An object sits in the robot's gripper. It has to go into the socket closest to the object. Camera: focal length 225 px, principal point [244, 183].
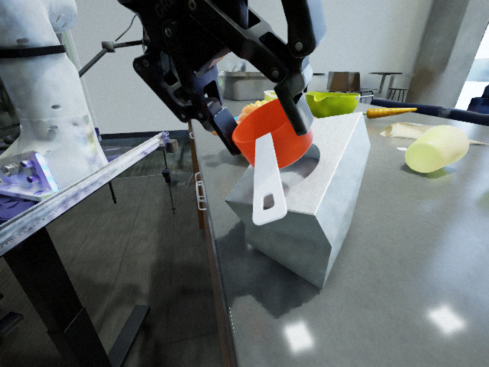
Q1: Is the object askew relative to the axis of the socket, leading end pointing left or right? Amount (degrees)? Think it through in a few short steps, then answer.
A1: Leading end at [281, 150]
30 mm back along its center line: [266, 121]
If it were straight, that would be at [266, 121]
The difference has a component of 0.2 px left
At about 1.27 px/mm, that's 0.2 / 1.27 = 0.2 mm
Its rear end leans asin(0.2 / 30) = 0° that way
Final answer: 0°
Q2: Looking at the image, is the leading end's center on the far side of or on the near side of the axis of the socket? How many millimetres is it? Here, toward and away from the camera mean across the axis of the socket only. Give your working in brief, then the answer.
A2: Leading end at [281, 150], socket at [284, 164]
Gap along the axis ≈ 11.6 mm
Pushed straight in, it lands at [286, 159]
Its miss has a component of 2.9 px to the far side
Scale that way ≈ 0.63 px/mm
Offset = 2.9 / 0.63 = 4.6 mm
Final answer: 4.6 mm to the far side
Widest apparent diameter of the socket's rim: 72 px
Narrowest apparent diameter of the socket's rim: 41 px
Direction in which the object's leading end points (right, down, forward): [0.50, 0.68, 0.53]
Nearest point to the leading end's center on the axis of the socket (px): [279, 154]
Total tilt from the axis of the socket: 1°
